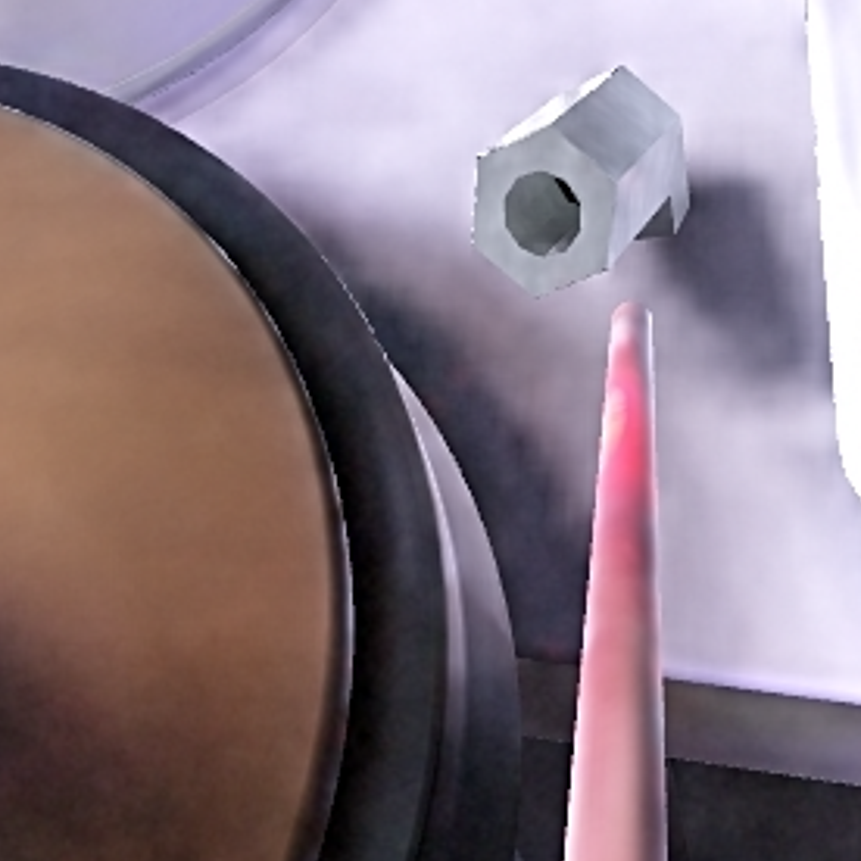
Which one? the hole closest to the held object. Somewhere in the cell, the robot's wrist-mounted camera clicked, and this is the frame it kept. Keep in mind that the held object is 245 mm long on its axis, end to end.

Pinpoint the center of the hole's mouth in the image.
[542, 214]
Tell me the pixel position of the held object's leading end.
[631, 319]
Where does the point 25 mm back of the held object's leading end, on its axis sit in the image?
[630, 376]
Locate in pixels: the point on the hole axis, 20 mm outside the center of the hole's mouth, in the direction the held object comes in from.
[505, 250]
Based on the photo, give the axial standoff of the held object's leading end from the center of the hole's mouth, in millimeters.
2.8
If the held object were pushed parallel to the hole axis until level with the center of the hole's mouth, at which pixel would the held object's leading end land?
[635, 313]
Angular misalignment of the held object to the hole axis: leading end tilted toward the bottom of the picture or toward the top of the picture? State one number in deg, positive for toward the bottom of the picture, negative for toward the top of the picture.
-1
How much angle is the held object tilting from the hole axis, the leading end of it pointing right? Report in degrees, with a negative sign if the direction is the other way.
-12
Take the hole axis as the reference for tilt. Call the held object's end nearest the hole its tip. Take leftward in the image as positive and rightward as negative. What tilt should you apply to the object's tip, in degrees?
-12°
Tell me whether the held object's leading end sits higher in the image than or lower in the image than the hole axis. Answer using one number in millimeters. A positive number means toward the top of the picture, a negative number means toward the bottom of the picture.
-13.9
